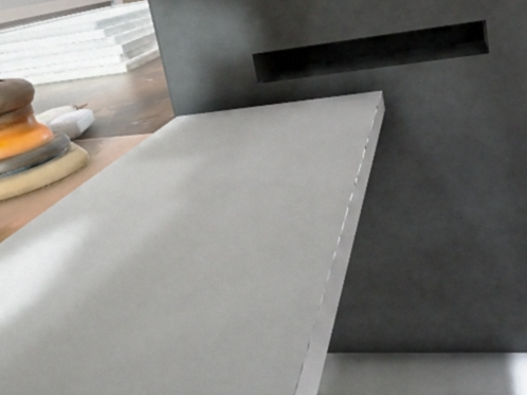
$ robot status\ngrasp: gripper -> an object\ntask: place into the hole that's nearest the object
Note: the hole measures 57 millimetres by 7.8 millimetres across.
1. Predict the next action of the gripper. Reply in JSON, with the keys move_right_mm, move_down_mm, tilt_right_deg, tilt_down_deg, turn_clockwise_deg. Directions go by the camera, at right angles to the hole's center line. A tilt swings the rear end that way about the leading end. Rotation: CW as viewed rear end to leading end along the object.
{"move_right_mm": 21.4, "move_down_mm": -15.7, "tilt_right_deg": -2, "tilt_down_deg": 1, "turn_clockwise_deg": 0}
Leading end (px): (276,113)
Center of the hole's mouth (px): (365,53)
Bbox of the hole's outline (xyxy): [252, 19, 489, 83]
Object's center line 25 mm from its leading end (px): (249,145)
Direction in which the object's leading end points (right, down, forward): [0.21, -0.24, 0.95]
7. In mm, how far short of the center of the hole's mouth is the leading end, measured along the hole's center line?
Hard to tell when looking along the axis: probably 0 to 6 mm. A side view would help.
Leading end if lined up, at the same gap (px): (363,56)
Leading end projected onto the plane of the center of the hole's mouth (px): (280,109)
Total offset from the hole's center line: 26.6 mm
